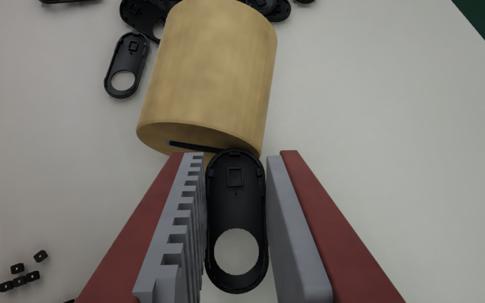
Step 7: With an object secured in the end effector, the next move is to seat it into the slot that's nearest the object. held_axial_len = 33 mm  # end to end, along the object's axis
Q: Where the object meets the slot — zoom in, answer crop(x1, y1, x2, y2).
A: crop(110, 63, 350, 303)
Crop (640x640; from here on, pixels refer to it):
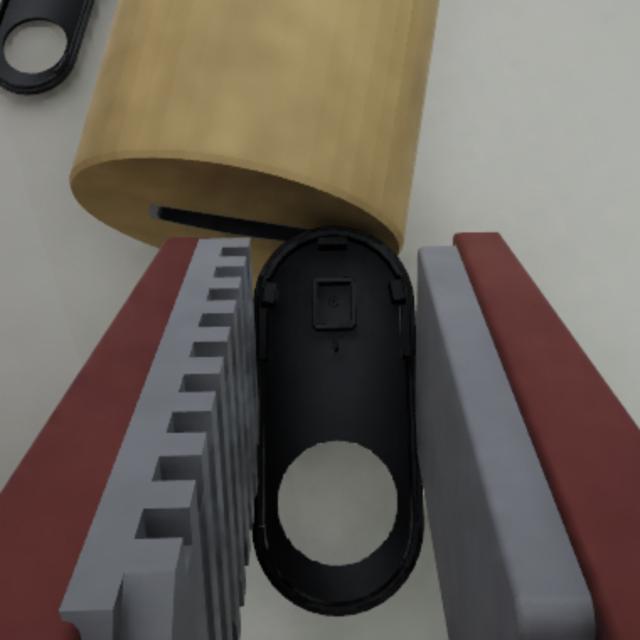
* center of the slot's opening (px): [237, 226]
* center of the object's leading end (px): [332, 225]
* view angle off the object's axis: 74°
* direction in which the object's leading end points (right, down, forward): [-0.02, -0.97, 0.26]
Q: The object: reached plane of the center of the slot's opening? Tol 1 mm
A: yes
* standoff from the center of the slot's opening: 0.2 mm
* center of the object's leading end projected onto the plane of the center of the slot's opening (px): [332, 223]
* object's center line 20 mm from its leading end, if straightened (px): [293, 450]
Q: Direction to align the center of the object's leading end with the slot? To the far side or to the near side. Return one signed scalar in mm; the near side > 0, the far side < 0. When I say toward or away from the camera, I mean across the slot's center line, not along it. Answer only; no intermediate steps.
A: -6.4
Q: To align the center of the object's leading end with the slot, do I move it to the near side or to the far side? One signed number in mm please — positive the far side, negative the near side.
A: 6.4
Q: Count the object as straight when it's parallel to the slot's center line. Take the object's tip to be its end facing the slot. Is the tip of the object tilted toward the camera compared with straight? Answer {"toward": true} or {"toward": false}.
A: {"toward": true}
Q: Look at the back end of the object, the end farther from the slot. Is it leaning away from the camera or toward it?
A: Away
